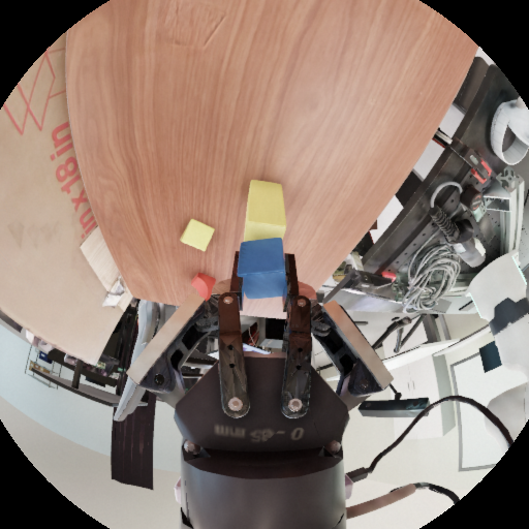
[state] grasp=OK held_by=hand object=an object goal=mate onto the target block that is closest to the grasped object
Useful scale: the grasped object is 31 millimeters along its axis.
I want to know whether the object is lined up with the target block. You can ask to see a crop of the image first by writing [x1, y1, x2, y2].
[210, 190, 320, 300]
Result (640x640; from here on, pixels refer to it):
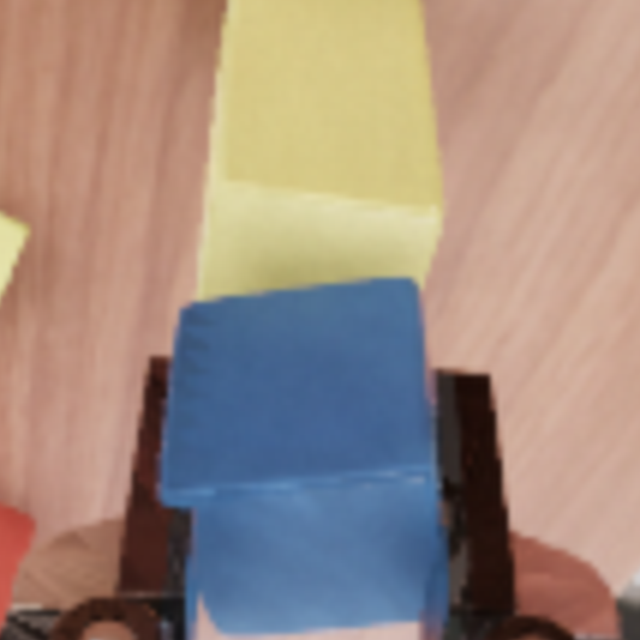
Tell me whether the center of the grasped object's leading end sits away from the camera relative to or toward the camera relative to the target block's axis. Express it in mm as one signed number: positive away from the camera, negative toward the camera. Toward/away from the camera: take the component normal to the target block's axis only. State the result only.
7.3
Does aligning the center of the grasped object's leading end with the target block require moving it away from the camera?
No
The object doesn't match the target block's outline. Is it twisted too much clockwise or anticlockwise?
anticlockwise
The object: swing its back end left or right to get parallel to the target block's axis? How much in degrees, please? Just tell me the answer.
0°
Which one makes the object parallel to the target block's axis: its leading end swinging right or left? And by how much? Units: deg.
0°
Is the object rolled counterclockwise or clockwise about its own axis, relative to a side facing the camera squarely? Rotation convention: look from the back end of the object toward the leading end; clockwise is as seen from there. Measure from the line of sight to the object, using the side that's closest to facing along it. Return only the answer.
Counterclockwise
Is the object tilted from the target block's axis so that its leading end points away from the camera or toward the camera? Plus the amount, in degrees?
Away, 3°
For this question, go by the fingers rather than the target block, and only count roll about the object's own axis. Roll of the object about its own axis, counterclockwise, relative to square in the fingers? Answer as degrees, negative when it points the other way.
13
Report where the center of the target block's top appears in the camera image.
[313, 284]
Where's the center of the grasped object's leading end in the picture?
[315, 367]
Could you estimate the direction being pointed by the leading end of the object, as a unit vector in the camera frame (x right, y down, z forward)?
[0.00, -0.76, 0.65]
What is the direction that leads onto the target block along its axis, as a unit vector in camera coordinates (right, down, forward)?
[0.00, -0.80, 0.60]
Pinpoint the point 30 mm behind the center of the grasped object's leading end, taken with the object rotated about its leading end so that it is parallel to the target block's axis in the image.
[315, 568]
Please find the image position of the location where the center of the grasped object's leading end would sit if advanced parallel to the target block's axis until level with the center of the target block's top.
[315, 322]
